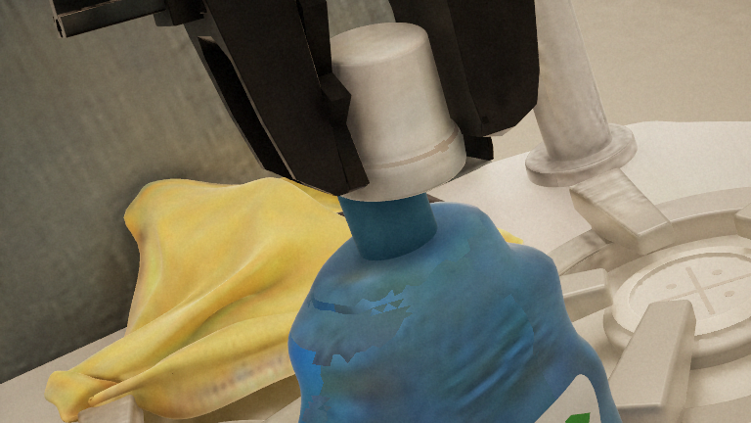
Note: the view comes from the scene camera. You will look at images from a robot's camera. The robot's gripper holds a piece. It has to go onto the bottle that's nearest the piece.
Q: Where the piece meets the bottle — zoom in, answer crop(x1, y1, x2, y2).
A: crop(280, 0, 580, 300)
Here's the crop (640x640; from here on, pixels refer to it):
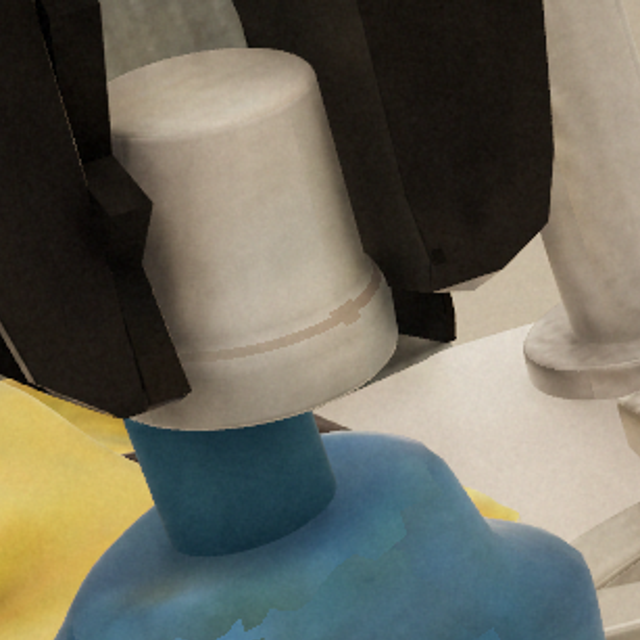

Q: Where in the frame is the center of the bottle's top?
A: (206, 385)

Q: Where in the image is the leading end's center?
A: (248, 363)

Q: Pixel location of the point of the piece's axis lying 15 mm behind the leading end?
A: (216, 194)

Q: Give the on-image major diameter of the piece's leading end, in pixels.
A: 303

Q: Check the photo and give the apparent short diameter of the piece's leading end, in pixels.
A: 125

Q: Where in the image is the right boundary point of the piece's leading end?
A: (396, 329)

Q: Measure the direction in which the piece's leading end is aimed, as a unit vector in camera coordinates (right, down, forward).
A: [0.18, 0.88, 0.43]

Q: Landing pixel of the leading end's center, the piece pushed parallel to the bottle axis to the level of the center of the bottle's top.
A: (262, 400)

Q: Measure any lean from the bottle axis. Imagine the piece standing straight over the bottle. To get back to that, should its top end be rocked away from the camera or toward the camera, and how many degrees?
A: Away from the camera, 4 degrees.

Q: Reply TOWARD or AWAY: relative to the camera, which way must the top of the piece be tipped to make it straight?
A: AWAY

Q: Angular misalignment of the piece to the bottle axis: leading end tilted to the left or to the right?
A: Left

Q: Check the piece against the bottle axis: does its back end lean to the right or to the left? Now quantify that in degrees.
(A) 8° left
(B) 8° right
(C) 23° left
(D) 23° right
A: B

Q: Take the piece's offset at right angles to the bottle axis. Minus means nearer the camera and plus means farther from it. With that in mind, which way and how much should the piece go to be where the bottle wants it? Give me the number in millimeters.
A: +7.6 mm
